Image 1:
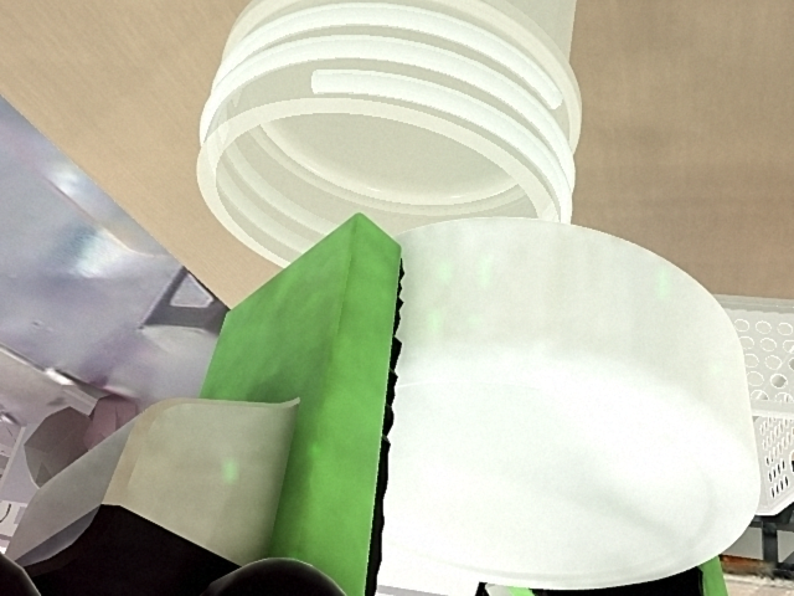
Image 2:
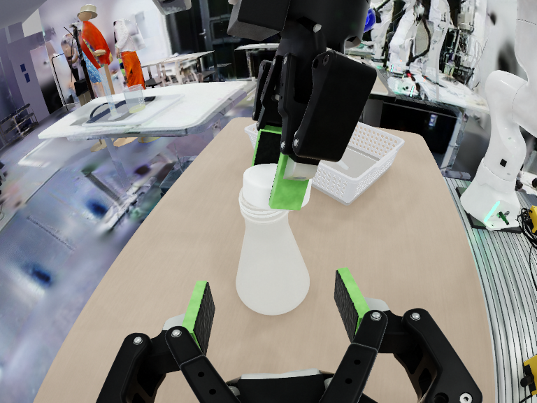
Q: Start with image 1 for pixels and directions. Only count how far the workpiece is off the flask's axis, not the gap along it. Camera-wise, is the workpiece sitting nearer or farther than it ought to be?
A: farther
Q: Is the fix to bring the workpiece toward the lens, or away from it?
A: Toward the lens, 11.0 mm.
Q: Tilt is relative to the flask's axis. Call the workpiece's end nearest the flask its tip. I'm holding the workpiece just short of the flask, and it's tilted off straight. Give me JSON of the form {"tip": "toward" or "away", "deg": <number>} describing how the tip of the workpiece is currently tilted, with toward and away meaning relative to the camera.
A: {"tip": "away", "deg": 15.0}
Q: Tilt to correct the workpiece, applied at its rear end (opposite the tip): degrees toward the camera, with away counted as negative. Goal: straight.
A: -15.0°
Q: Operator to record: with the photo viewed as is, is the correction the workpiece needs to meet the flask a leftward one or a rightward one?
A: Leftward
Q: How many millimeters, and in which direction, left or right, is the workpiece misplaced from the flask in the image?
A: 20.4 mm, right
